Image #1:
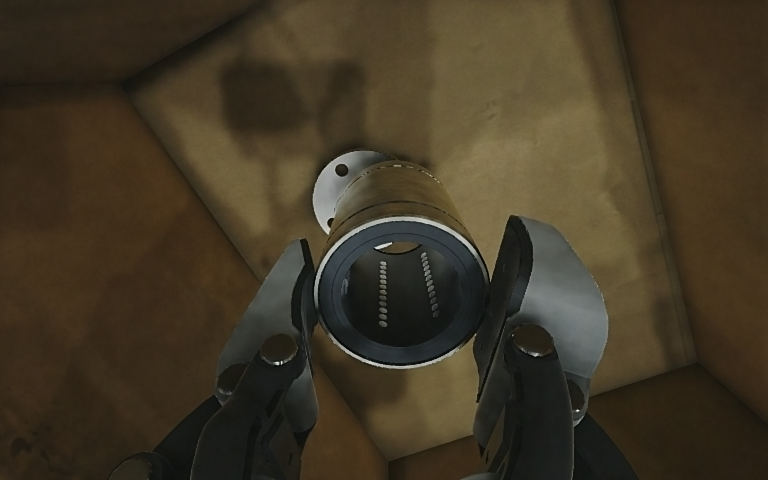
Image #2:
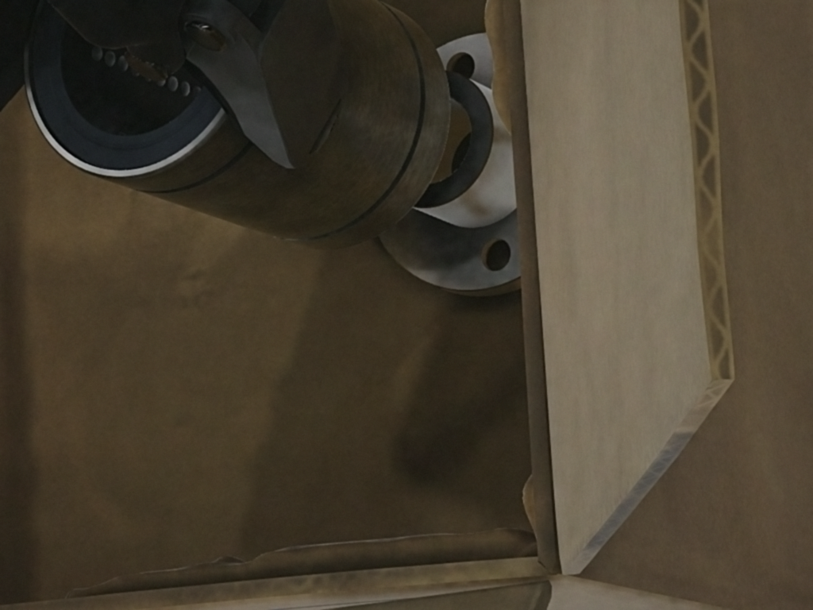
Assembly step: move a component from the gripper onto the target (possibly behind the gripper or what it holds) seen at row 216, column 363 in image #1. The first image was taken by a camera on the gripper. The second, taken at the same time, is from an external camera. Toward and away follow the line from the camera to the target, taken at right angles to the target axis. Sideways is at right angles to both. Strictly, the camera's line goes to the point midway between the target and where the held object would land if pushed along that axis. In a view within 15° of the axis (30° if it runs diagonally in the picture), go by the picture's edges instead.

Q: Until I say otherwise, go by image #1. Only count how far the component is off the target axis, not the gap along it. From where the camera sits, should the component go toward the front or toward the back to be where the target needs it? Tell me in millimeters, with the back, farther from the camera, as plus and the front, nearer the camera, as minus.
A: +4 mm
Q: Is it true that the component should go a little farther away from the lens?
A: Yes
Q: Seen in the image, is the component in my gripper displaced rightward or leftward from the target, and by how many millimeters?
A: Rightward, 15 mm
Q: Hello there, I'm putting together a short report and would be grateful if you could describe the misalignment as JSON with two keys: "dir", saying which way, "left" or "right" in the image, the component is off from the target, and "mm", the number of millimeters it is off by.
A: {"dir": "right", "mm": 15}
